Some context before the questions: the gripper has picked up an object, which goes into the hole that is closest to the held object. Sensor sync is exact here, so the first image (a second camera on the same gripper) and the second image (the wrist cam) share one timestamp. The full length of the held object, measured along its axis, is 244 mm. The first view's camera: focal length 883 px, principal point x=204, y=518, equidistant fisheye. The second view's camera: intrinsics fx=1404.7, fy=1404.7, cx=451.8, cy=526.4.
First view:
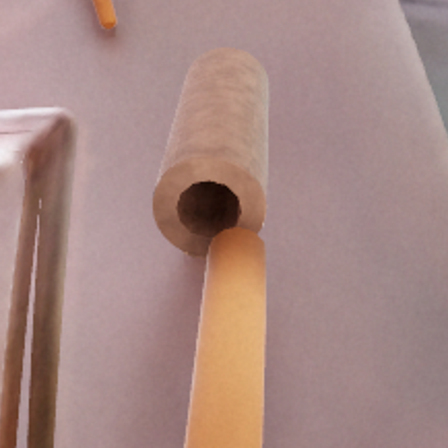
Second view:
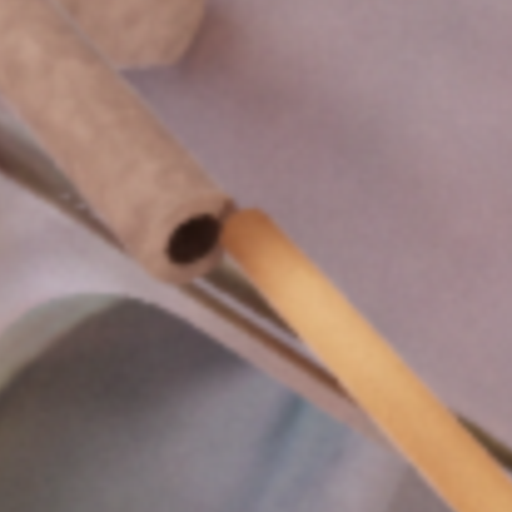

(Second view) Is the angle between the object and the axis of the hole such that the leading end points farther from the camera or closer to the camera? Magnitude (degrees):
0 deg

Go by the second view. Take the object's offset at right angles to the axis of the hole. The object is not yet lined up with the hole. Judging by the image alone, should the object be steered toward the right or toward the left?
Toward the left

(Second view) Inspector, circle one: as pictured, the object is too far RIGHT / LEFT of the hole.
Right

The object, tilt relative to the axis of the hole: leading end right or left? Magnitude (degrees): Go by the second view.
0 deg

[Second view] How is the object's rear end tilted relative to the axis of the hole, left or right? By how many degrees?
0 deg
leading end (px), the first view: x=237, y=247
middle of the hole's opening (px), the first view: x=208, y=209
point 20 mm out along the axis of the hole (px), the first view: x=196, y=296
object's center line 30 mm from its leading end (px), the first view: x=226, y=403
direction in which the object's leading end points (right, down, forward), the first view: [0.07, -0.74, 0.67]
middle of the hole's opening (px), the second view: x=193, y=240
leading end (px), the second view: x=239, y=225
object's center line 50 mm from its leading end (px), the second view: x=491, y=504
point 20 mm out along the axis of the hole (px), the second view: x=284, y=345
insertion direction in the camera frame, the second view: [-0.60, -0.70, 0.39]
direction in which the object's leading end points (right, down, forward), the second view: [-0.61, -0.69, 0.38]
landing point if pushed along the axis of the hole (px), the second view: x=231, y=217
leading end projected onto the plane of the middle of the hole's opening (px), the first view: x=238, y=241
